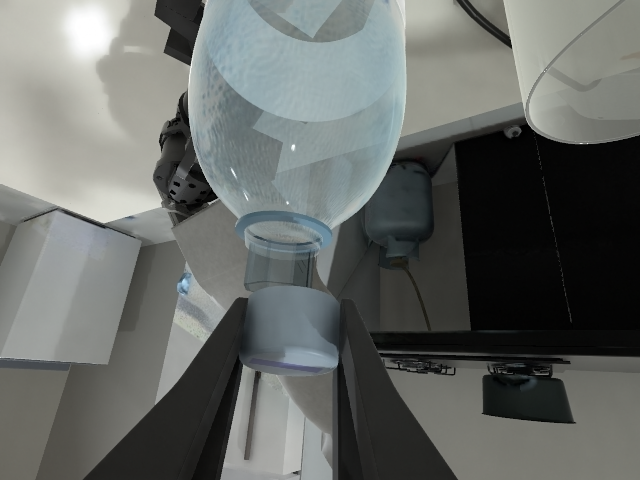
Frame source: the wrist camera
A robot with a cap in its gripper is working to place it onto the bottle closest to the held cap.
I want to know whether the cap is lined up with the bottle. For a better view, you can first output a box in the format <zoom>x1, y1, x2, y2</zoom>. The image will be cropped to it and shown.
<zoom>190, 190, 390, 390</zoom>
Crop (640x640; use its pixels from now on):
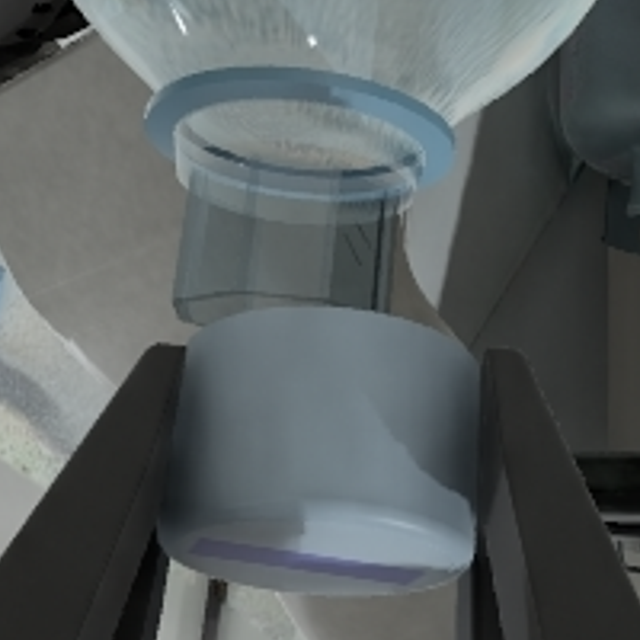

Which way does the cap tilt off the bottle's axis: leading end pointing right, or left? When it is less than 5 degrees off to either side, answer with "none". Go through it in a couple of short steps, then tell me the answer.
Leading end at (332,374)
10 mm back along its center line: (323,477)
If it were straight, that would be at (322,482)
The difference has a component of 0.4 px left
At about 10.97 px/mm, that's 0.4 / 10.97 = 0.0 mm
Its tail end leans asin(0.0 / 10) = 0° that way
Answer: none

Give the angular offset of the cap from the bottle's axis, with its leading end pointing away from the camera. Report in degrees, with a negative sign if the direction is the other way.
13

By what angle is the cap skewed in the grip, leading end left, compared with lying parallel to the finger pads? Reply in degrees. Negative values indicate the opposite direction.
0

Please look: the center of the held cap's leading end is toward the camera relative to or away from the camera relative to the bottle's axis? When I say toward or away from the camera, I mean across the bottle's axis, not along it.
Toward

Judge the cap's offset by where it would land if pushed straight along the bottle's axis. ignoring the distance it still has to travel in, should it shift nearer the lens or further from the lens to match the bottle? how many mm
further from the lens, 4.4 mm

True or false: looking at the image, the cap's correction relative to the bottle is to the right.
False

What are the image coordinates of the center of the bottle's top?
(281,320)

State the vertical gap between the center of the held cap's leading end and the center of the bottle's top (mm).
5.7 mm

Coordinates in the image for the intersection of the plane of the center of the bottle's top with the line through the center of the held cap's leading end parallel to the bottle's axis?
(338,315)

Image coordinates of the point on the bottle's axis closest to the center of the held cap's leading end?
(274,377)
